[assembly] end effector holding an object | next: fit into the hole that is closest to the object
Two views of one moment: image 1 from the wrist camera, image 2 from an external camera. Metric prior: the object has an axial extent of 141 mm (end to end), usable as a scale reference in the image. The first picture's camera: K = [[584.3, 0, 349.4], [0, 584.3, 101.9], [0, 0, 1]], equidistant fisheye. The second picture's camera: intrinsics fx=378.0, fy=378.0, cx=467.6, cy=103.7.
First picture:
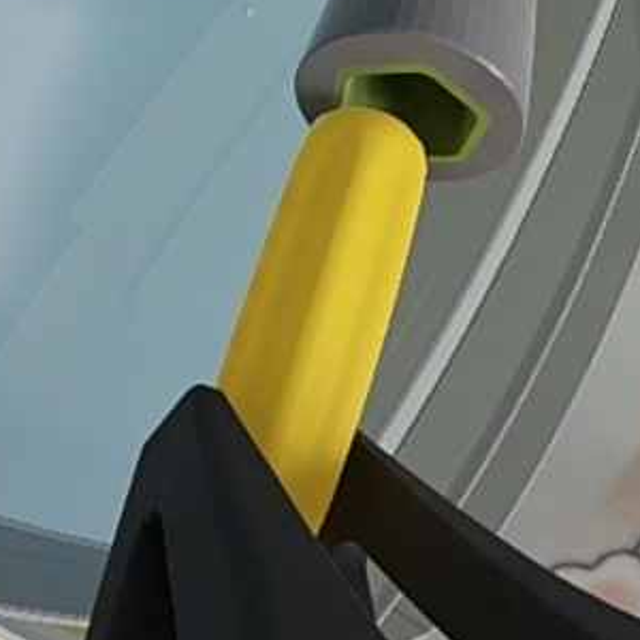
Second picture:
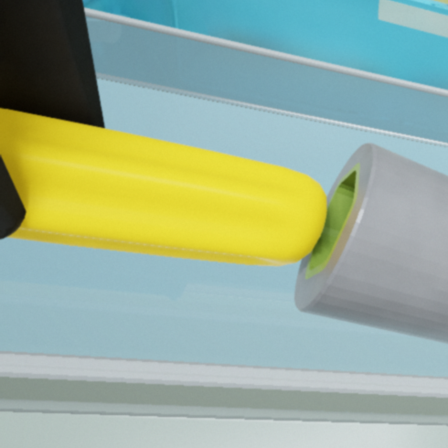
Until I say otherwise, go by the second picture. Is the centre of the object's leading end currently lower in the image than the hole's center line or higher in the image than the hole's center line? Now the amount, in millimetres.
lower, 1.6 mm
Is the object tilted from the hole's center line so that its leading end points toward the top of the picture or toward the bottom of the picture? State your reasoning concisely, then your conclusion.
Leading end at [321, 223]
30 mm back along its center line: [139, 193]
If it were straight, that would be at [151, 169]
The difference has a component of 28.3 px toward the bottom of the picture
At about 6.74 px/mm, that's 28.3 / 6.74 = 4.2 mm
Its rear end leans asin(4.2 / 30) = 8° that way, so its leading end points toward the top of the picture
Answer: up
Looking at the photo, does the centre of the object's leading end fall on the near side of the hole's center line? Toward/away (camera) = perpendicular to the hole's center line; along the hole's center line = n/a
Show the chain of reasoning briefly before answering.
The second picture: leading end at [321, 223], hole at [333, 218]
The first picture: leading end at [374, 123], hole at [406, 118]
Let g be the gap along the axis, d the offset away from the second picture's camera, and s the offset downward in the second picture
s ≈ 1.6 mm
In the second picture it looks 1.7 mm out along the axis: 0.98 g + 0.22 d = 1.7
In the first picture it looks -4.1 mm across the axis (right is positive): -0.99 d + 0.1 s = -4.1
Solving: g = 0.8 mm, d = 4.3 mm
Answer: no
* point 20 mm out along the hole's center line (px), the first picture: [370, 251]
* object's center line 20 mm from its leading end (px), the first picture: [331, 260]
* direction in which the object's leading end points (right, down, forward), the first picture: [0.28, -0.84, 0.47]
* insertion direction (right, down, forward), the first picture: [0.26, -0.76, 0.59]
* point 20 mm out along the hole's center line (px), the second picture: [223, 182]
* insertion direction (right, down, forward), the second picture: [0.81, 0.43, 0.40]
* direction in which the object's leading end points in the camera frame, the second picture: [0.85, 0.30, 0.43]
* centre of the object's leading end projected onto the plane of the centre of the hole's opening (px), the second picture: [325, 224]
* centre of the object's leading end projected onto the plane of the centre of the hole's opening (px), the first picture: [375, 119]
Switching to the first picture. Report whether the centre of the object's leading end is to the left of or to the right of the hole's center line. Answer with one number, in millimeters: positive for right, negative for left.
-4.0
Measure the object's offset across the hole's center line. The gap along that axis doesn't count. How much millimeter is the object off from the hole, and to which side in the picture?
4.0 mm to the left
